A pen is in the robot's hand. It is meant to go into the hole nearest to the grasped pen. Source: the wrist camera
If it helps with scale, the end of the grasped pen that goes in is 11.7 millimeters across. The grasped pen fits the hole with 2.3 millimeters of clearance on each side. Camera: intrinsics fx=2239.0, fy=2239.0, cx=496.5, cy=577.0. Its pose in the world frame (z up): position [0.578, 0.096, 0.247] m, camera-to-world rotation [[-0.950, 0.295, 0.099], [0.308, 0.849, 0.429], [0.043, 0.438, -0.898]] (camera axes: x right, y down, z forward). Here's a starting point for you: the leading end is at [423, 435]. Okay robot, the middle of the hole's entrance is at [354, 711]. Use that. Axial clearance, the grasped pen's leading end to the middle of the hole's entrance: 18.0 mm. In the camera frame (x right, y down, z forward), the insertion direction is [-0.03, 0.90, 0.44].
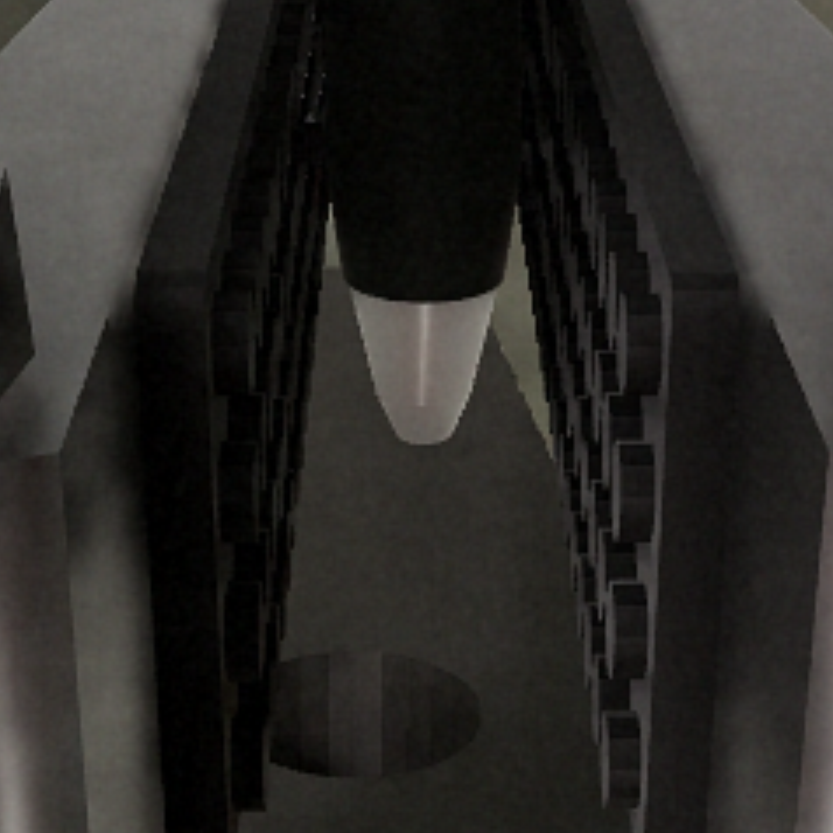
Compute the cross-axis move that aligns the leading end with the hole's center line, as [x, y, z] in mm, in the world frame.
[3.8, -1.4, 2.5]

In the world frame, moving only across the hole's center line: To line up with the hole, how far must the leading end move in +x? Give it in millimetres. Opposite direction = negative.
+3.8

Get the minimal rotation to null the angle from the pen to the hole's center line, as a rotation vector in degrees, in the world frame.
[0, 0, -1]

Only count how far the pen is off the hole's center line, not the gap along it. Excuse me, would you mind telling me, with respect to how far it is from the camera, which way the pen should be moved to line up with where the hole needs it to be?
Nearer the camera

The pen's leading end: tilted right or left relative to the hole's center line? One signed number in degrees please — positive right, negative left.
+1

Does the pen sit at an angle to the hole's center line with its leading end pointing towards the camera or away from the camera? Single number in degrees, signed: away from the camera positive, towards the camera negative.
0
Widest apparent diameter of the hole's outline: 259 px
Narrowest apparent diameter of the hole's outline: 127 px
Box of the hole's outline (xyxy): [224, 650, 483, 778]
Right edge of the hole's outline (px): [483, 712]
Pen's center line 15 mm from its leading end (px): [423, 197]
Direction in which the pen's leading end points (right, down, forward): [-0.01, 0.90, 0.43]
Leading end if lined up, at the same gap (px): [356, 450]
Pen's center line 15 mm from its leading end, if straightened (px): [428, 197]
